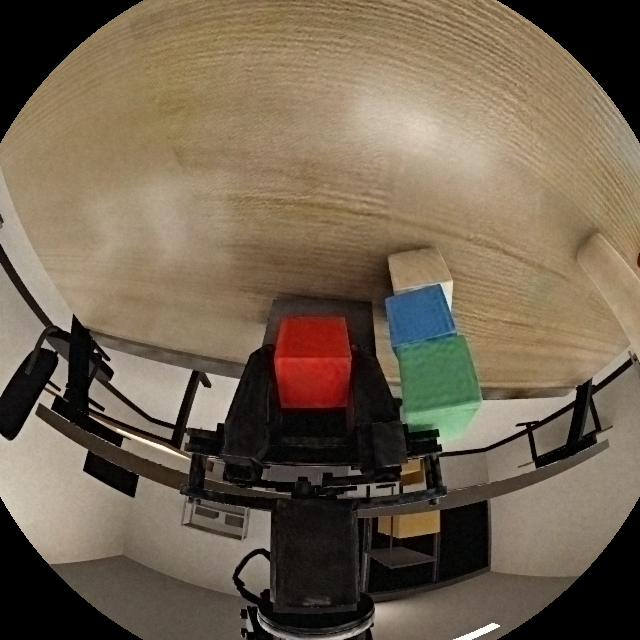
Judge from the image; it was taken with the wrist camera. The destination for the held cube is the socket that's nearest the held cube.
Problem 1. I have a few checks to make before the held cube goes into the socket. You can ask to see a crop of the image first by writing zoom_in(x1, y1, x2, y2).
zoom_in(200, 270, 380, 450)
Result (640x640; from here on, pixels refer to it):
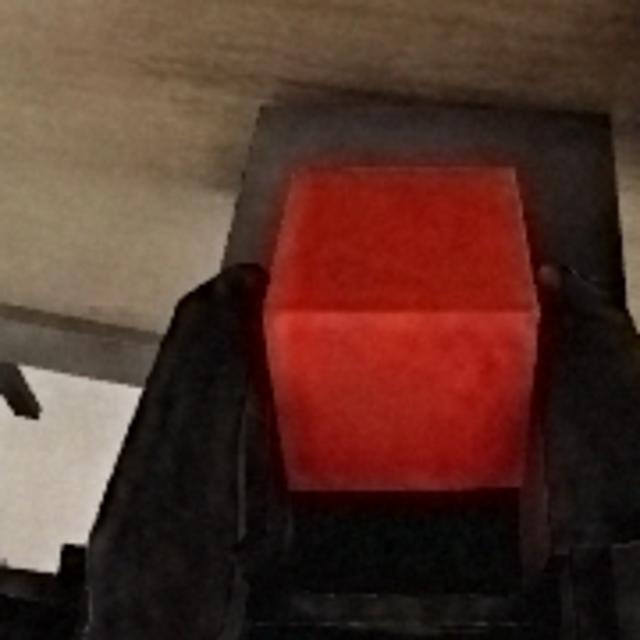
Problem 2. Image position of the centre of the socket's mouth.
[353, 433]
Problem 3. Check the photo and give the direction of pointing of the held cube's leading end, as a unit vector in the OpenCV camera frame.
[0.03, 0.86, 0.51]
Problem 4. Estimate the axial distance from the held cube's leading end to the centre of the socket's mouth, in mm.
7.1
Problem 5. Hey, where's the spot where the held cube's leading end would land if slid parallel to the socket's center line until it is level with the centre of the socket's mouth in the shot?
[407, 429]
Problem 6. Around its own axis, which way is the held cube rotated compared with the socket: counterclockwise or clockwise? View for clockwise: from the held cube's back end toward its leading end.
counterclockwise
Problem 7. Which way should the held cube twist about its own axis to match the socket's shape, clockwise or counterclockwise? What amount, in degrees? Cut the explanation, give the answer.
5° clockwise
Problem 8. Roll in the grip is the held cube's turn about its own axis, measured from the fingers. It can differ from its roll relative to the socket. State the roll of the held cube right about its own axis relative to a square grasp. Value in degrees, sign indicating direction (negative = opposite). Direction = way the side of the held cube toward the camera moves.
0
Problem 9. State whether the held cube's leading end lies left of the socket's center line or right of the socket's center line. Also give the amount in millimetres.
7.6 mm right
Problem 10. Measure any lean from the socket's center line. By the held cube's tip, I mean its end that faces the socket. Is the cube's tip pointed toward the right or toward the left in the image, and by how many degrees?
Toward the left, 4°
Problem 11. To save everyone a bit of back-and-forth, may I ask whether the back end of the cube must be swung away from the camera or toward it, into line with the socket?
Toward
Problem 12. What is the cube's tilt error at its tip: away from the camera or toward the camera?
The tip is off by 19° toward the camera.
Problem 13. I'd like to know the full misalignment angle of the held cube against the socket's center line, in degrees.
19
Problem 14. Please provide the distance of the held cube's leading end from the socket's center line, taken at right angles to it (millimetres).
7.6
